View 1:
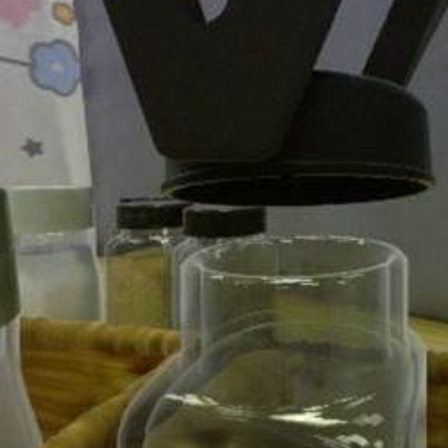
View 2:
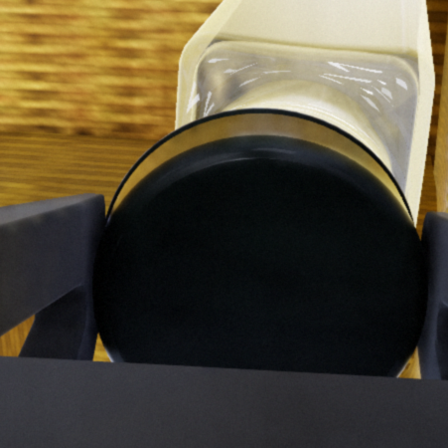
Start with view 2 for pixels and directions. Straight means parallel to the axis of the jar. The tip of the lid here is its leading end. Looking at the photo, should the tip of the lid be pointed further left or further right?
It should be pointed further right.
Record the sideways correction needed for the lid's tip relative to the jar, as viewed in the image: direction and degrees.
Right, 8°
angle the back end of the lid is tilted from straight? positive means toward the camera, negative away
+6°
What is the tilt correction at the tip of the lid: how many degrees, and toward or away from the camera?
6° toward the camera
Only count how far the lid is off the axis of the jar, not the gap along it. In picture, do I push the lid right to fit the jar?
Yes
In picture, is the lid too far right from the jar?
No
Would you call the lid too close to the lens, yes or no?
No
